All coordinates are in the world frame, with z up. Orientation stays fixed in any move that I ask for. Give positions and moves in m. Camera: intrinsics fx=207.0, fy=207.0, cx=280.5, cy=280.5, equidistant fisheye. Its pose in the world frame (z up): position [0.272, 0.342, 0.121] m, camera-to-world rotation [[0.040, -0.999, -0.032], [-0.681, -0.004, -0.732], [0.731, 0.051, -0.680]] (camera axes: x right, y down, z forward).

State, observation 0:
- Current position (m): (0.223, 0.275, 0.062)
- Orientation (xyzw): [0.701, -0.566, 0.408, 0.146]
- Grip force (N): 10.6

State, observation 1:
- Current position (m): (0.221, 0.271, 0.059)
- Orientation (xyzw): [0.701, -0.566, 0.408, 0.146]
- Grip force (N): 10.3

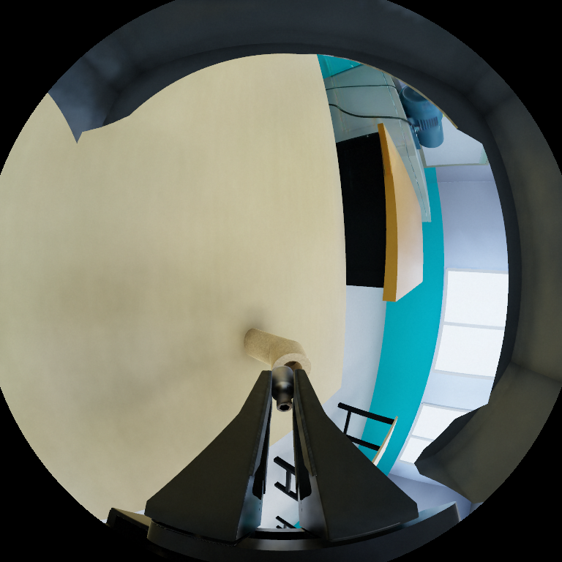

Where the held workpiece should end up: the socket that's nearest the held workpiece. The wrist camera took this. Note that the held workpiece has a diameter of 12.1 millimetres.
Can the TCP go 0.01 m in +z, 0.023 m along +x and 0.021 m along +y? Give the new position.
(0.244, 0.292, 0.069)
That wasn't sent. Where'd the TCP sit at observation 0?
(0.223, 0.275, 0.062)
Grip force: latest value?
10.3 N
